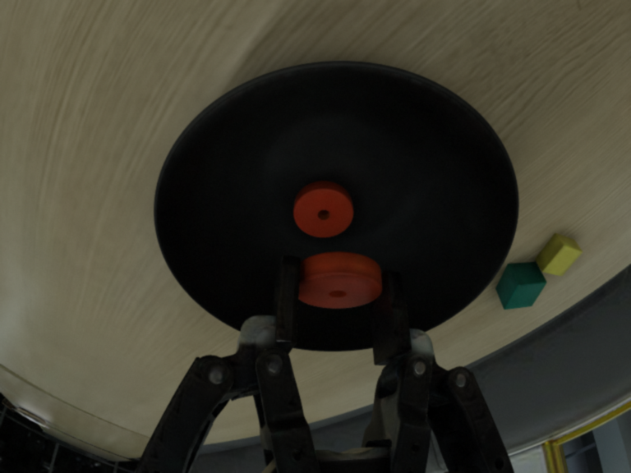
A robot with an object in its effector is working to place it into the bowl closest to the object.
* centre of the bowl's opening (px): [338, 260]
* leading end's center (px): [337, 271]
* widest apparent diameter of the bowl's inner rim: 359 px
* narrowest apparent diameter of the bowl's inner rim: 281 px
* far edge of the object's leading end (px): [338, 289]
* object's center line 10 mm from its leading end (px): [337, 293]
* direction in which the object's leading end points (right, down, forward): [0.02, -0.84, 0.54]
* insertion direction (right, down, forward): [0.02, -0.66, 0.75]
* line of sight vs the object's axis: 64°
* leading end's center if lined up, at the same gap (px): [339, 274]
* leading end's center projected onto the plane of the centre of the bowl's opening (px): [337, 258]

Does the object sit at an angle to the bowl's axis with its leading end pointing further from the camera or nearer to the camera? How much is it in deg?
16° nearer

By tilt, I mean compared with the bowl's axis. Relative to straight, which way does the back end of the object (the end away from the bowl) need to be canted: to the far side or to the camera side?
Camera side

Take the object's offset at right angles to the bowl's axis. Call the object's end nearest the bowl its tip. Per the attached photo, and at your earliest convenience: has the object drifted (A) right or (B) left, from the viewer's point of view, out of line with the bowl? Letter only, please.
B

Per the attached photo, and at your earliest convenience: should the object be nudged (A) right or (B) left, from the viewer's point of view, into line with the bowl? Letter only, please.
A
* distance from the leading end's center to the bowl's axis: 1.7 mm
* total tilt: 16°
